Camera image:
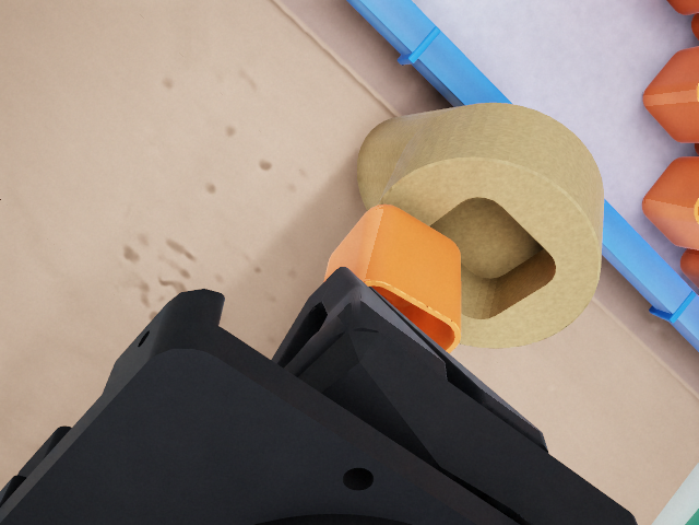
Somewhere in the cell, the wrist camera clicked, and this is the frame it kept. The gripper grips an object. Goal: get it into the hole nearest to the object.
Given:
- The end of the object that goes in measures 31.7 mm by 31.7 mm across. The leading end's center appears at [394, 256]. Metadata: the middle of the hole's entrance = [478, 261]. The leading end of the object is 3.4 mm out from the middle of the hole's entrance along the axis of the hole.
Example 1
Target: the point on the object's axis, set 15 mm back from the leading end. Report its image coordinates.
[390, 289]
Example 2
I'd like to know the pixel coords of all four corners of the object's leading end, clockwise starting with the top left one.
[379, 193], [470, 248], [407, 313], [321, 264]
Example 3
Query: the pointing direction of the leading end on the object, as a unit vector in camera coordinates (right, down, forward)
[0.12, -0.61, 0.78]
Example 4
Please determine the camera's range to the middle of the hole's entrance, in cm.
22.7 cm
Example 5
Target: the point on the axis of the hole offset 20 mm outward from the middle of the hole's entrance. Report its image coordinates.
[467, 304]
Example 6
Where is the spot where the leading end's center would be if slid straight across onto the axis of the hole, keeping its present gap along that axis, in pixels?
[477, 268]
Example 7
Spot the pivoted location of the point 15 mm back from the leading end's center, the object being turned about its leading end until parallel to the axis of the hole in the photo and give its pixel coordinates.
[381, 287]
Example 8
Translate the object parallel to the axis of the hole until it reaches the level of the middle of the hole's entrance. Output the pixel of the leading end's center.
[396, 250]
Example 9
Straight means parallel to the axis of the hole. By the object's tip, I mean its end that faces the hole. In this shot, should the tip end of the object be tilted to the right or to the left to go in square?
It should be tilted to the right.
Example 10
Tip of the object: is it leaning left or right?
Left.
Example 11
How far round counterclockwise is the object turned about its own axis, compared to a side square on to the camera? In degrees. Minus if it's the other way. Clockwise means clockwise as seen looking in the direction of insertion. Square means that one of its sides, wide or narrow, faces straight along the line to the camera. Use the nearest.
-29
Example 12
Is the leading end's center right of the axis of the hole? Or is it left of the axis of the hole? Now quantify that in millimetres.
left, 23.5 mm
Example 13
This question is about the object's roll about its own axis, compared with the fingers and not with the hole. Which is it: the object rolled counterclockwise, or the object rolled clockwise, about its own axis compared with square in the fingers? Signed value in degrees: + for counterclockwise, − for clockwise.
8
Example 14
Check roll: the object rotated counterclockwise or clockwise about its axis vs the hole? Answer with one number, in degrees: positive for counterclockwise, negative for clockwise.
9
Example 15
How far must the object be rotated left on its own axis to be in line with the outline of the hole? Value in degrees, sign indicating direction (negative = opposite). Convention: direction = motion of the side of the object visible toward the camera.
-9
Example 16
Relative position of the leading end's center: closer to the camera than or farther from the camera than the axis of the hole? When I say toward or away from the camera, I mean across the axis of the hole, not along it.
farther
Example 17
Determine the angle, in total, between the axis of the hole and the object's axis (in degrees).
10°
